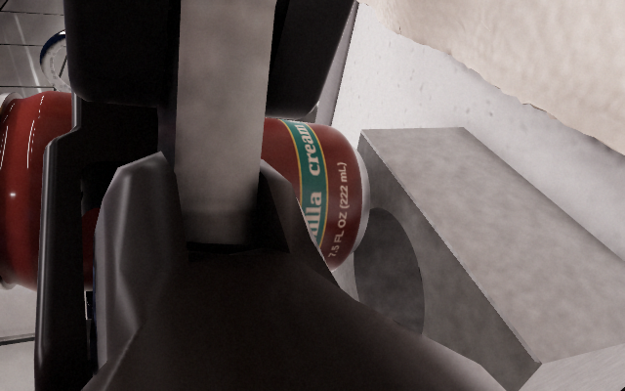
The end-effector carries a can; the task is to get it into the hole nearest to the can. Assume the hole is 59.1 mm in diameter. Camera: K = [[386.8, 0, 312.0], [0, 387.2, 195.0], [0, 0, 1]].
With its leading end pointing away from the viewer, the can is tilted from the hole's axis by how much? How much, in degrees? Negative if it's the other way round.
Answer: 10
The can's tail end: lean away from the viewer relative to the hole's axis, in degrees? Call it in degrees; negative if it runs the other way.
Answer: -10
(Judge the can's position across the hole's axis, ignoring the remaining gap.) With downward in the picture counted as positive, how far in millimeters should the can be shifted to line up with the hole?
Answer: +33.7 mm
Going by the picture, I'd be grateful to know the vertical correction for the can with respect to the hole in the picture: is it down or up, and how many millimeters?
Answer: Down, 33.7 mm
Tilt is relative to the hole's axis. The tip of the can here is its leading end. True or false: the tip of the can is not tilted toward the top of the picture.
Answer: True
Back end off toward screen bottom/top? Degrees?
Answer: Toward screen top, 4°
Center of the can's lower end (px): [337, 200]
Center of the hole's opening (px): [382, 280]
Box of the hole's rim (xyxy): [353, 207, 424, 358]
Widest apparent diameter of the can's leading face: 119 px
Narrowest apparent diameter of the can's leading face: 60 px
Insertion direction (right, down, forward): [0.95, -0.07, 0.29]
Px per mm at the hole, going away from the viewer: 1.1
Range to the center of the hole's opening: 16.2 cm
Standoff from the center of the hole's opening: 15.8 mm
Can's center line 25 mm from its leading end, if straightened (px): [276, 205]
